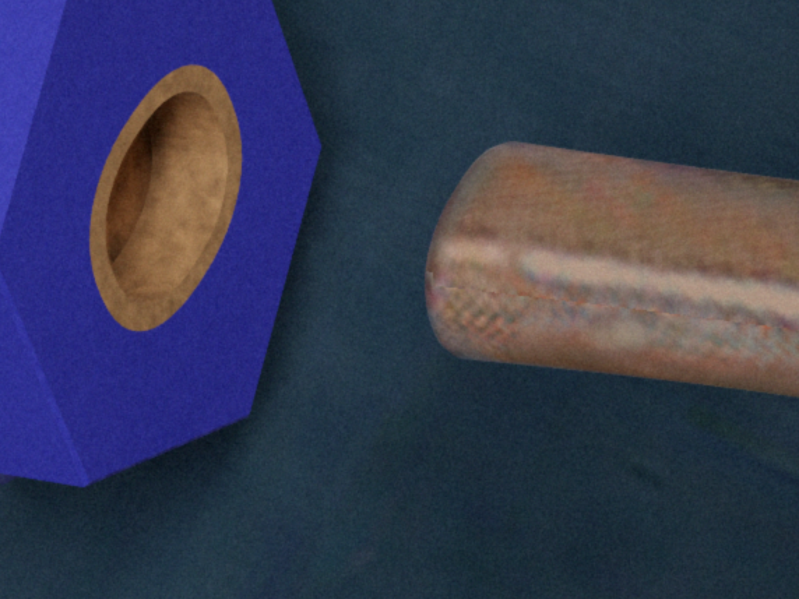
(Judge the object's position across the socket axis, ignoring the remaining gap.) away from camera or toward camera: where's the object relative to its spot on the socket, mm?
toward camera, 6.1 mm
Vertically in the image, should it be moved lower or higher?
Higher
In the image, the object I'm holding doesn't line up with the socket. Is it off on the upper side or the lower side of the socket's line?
lower
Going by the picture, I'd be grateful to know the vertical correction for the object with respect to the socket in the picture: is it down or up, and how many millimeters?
Up, 1.7 mm
